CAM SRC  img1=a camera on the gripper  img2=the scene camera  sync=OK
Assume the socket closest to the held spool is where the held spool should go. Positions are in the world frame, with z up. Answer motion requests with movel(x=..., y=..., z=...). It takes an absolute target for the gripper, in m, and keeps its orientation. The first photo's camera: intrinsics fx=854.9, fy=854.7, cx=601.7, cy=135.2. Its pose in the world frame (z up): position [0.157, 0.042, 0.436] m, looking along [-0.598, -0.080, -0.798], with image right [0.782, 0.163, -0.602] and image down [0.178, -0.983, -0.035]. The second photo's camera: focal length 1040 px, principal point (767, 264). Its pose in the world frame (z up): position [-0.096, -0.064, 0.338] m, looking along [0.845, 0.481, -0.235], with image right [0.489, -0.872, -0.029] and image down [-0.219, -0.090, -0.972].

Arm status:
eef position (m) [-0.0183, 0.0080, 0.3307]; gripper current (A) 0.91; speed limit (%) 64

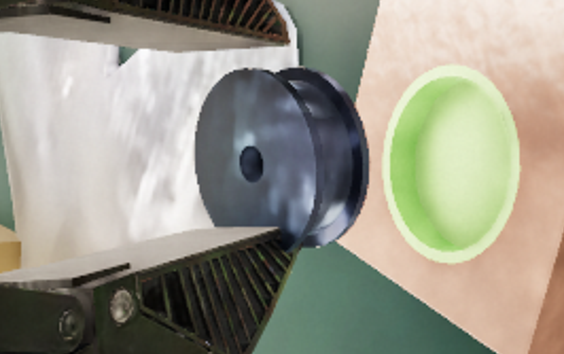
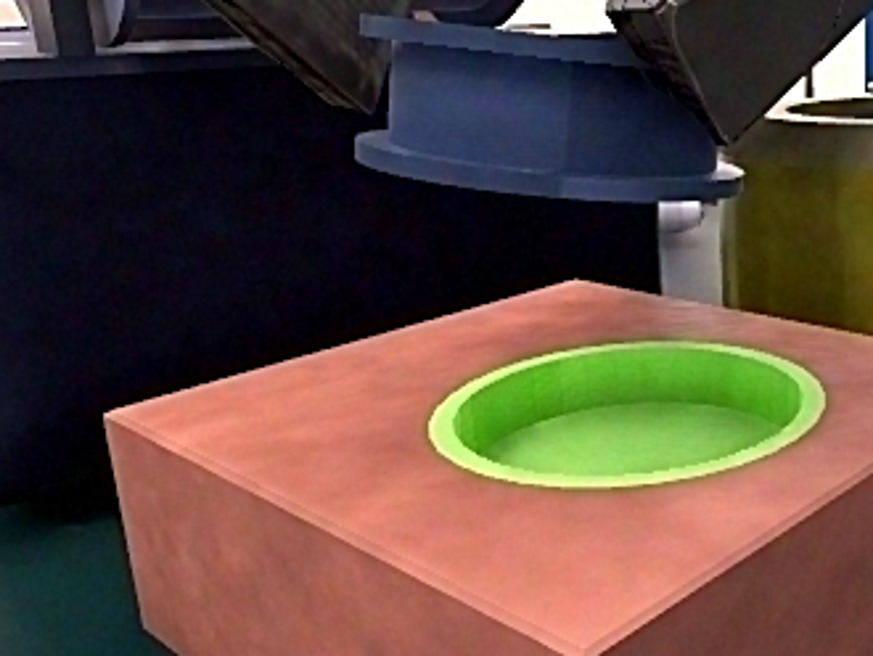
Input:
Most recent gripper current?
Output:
0.91 A
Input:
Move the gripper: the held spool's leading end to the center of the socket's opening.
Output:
movel(x=-0.0061, y=0.0093, z=0.2996)
